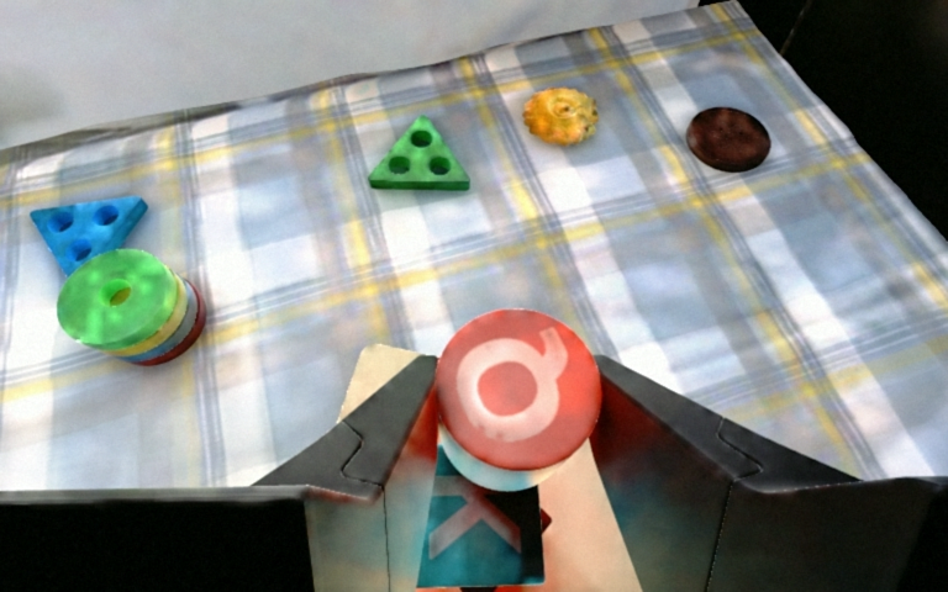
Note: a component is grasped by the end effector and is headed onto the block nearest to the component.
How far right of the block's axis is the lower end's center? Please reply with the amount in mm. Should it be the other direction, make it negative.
+7
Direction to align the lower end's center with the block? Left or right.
Left
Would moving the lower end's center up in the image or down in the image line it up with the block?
Down
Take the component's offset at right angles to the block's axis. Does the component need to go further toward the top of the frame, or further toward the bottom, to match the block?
Further toward the bottom
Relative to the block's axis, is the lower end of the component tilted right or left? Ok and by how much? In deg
Left, 1 deg
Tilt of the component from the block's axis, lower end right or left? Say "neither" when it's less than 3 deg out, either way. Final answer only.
neither
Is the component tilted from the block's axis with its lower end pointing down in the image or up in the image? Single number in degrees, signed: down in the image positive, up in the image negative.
0
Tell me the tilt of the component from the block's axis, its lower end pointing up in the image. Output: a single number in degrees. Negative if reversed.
0
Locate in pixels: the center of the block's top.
(474, 510)
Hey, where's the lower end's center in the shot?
(505, 420)
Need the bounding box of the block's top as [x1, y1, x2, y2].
[404, 439, 547, 589]
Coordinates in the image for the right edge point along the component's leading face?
(571, 421)
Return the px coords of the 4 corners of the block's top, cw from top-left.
(408, 442), (536, 439), (547, 585), (404, 589)
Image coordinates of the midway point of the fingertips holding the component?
(500, 379)
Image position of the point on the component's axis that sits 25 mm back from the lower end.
(516, 388)
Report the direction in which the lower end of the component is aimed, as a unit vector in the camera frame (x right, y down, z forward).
[-0.04, 0.45, 0.89]
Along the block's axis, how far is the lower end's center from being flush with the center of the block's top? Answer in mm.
Can't tell exactly when looking along the axis: about 0 to 9 mm. A side view would help.
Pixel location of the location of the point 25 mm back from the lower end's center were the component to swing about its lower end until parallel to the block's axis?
(514, 388)
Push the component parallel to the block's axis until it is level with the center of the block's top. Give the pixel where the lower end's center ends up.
(504, 423)
